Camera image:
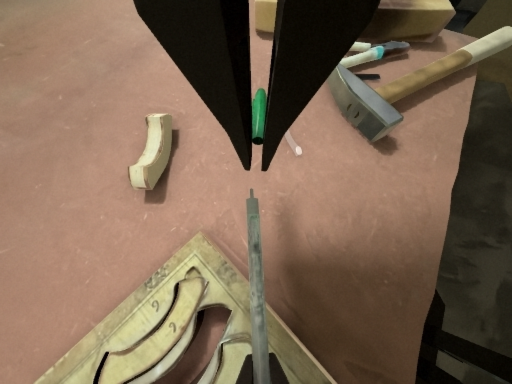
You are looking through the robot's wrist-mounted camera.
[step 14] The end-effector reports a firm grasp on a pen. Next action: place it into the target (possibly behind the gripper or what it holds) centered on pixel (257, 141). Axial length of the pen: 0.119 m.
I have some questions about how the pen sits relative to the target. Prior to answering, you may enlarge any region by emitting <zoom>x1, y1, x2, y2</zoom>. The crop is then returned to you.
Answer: <zoom>190, 120, 330, 260</zoom>
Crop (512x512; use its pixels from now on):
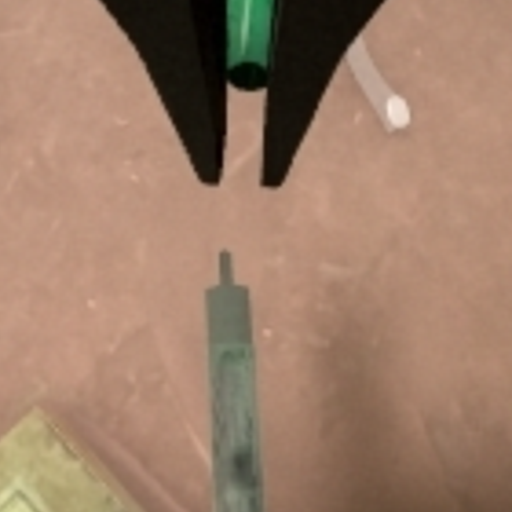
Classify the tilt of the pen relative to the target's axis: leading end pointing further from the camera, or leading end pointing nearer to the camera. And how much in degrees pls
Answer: 0°
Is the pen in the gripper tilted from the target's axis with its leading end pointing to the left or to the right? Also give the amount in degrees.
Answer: Left, 7°
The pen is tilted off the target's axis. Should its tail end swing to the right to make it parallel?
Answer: No
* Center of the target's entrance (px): (248, 76)
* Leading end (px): (224, 250)
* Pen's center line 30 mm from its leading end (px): (235, 436)
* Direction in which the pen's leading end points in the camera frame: [-0.06, -0.94, 0.34]
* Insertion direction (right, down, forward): [0.06, -0.93, 0.35]
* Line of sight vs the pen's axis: 69°
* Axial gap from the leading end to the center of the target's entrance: 33.8 mm
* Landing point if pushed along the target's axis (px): (237, 81)
